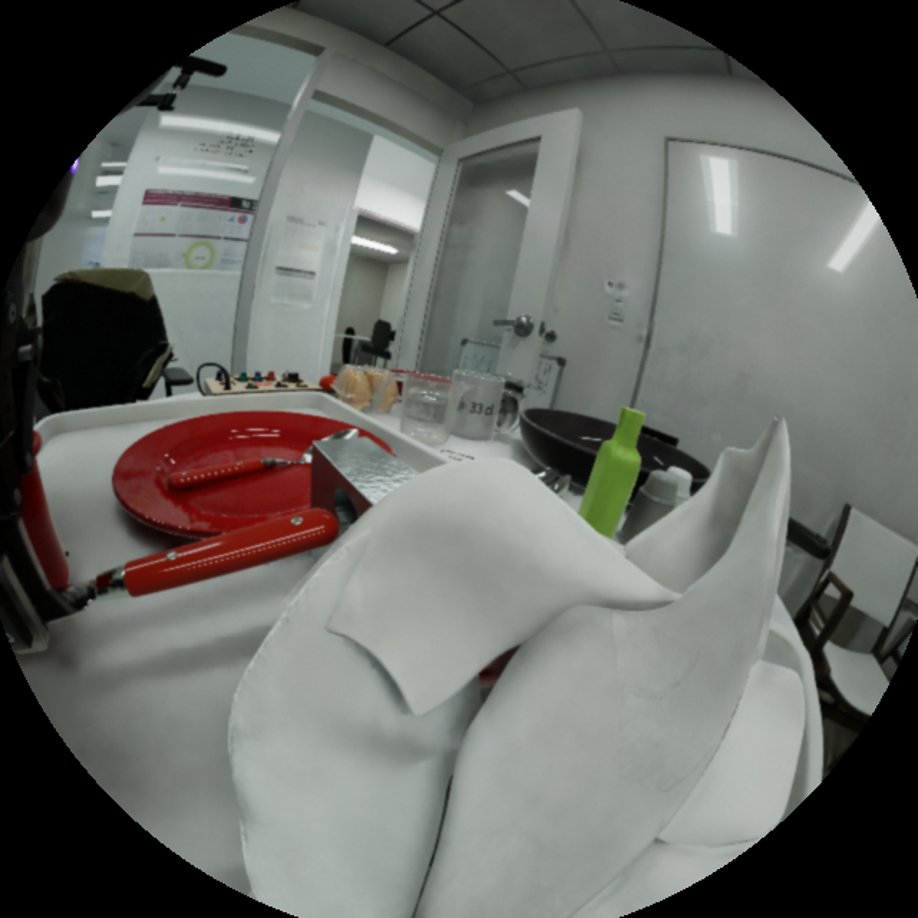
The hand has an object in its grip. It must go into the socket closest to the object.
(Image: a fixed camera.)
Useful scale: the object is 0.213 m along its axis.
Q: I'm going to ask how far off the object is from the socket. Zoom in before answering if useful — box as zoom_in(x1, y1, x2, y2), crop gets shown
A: zoom_in(160, 370, 430, 640)
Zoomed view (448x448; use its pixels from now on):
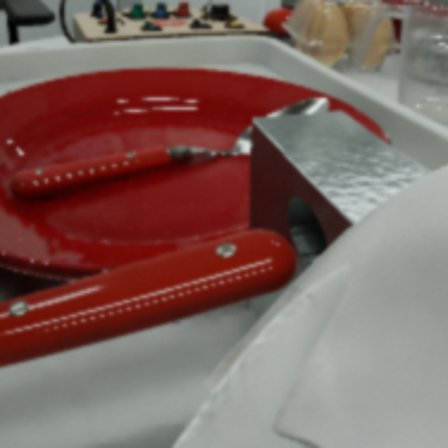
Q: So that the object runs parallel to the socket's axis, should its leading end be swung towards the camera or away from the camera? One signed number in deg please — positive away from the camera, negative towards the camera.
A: +3
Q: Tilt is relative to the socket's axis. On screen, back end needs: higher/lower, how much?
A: Higher, 4°
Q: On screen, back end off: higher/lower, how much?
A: Lower, 4°
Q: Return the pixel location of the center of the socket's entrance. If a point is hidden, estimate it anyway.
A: (306, 233)
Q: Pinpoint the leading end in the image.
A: (293, 251)
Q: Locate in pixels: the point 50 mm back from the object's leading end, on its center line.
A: (95, 308)
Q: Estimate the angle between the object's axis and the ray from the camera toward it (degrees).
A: 72 deg
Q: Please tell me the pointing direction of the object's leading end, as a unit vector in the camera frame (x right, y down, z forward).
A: [0.73, -0.19, 0.66]
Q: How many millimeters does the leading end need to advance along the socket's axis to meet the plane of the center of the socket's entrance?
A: 5 mm
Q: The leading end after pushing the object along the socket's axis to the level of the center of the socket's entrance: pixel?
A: (312, 247)
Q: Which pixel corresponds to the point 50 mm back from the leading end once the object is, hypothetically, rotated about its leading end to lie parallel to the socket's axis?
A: (90, 292)
